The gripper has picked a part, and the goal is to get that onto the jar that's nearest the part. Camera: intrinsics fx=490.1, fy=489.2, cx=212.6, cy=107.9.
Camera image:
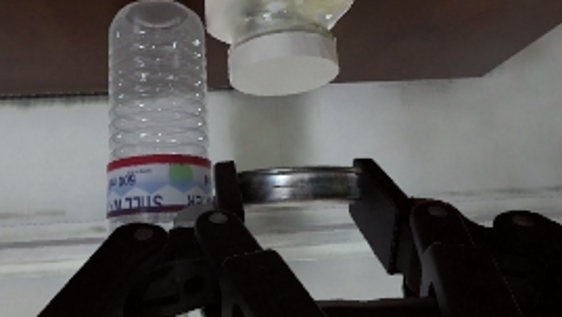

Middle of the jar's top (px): x=284, y=77
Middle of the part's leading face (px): x=294, y=172
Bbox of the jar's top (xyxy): [230, 55, 339, 96]
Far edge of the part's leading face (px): x=295, y=177
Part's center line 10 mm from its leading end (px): x=296, y=202
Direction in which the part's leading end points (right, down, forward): [-0.02, -0.98, 0.22]
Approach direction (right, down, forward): [-0.05, -0.95, 0.31]
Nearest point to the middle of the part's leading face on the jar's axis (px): x=293, y=171
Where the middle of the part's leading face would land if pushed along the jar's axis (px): x=284, y=79
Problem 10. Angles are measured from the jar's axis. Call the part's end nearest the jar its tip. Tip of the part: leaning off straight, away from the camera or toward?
Toward
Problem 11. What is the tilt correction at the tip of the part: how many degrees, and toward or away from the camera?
5° away from the camera
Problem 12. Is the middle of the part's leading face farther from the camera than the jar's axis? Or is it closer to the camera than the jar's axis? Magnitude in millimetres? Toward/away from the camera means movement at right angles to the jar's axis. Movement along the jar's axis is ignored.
Farther, 2.0 mm
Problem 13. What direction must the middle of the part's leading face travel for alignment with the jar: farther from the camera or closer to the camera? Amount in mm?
Closer, 2.0 mm
